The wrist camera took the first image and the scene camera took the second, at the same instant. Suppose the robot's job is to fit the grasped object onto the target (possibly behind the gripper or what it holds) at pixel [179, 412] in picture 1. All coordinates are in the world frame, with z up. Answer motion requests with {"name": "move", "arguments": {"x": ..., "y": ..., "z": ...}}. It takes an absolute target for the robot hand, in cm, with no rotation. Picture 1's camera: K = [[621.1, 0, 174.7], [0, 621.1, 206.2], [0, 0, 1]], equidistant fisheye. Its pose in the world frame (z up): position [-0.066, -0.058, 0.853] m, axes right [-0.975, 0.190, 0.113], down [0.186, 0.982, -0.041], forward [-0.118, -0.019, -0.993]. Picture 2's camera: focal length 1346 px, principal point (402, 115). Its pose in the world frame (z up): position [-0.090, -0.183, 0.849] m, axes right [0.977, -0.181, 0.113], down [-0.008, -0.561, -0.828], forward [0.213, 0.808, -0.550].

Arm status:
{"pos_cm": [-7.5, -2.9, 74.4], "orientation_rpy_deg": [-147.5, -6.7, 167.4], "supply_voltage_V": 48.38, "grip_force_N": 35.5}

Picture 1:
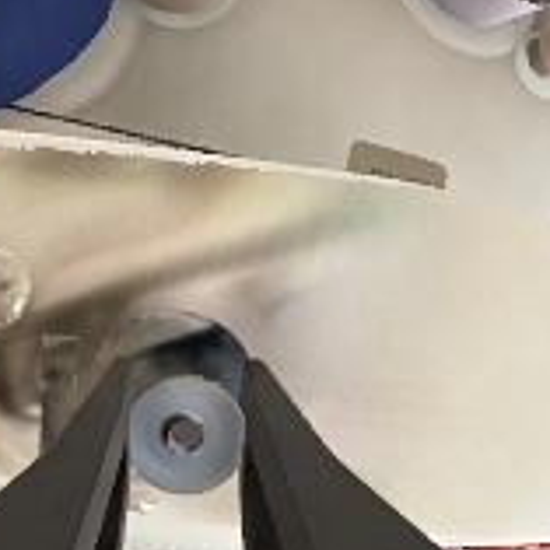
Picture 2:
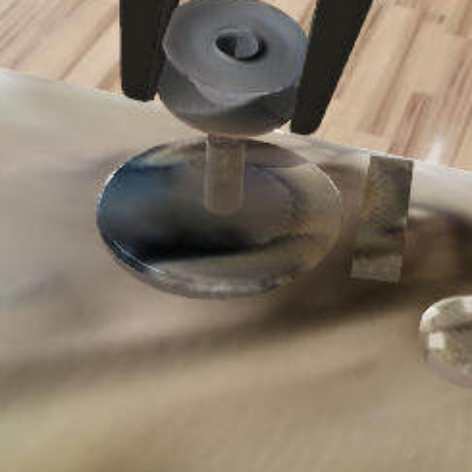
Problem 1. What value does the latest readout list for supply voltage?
48.38 V
